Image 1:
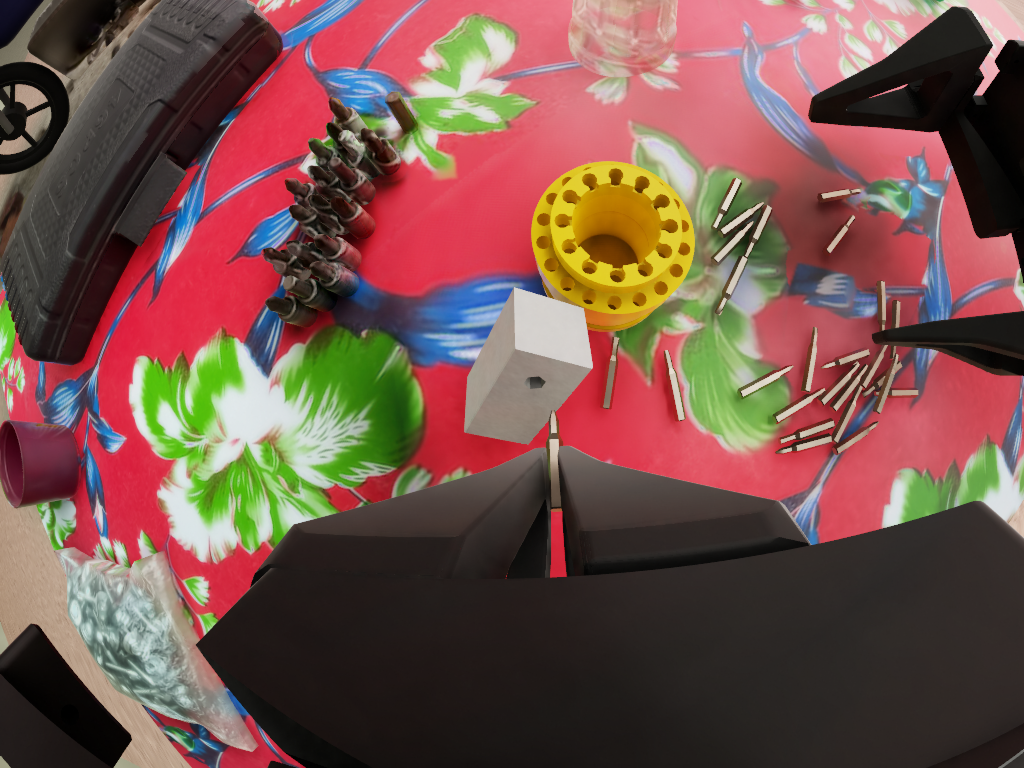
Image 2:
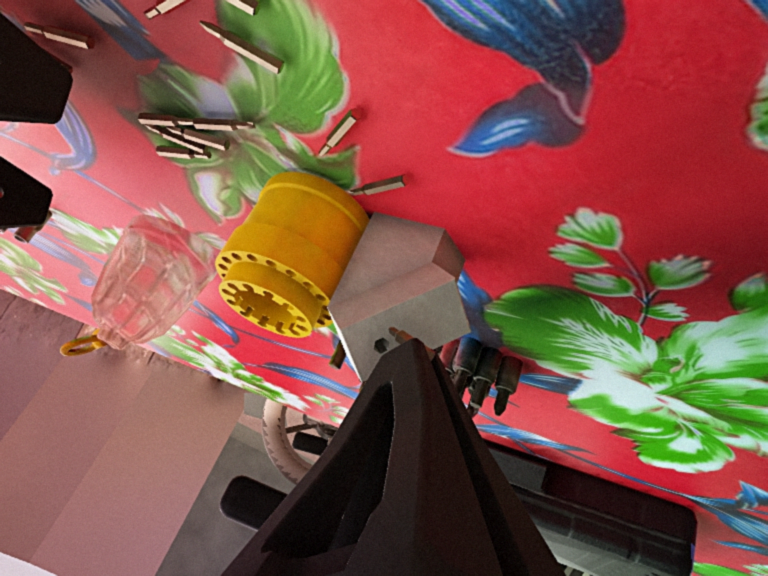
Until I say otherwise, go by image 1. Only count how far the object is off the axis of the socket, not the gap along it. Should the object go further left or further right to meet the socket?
left
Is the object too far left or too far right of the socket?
right
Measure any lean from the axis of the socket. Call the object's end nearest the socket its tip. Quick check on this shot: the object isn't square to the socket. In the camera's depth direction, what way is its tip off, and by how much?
Toward the camera, 7°
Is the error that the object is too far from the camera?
Yes
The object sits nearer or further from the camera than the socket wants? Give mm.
Further, 6.5 mm.
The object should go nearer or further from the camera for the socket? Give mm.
Nearer, 6.5 mm.
